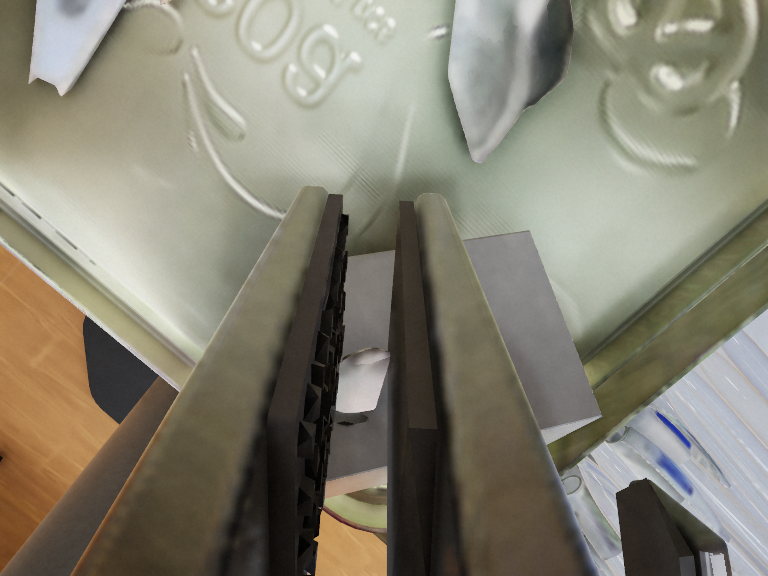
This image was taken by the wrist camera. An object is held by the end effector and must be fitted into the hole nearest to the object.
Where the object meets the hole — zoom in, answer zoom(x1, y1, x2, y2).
zoom(210, 340, 400, 530)
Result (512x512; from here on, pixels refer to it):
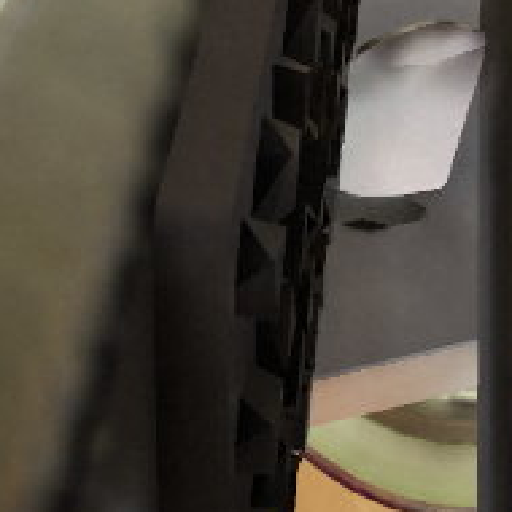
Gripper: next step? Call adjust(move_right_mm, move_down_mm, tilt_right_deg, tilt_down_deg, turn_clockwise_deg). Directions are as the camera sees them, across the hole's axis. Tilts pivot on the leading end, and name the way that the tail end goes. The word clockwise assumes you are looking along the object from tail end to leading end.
adjust(2.6, -6.2, -2, 13, 0)
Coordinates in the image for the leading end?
(380, 188)
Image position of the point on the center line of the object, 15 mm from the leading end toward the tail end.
(422, 49)
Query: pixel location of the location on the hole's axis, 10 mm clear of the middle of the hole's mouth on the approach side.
(387, 175)
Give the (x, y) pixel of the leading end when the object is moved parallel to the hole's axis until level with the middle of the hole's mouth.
(335, 291)
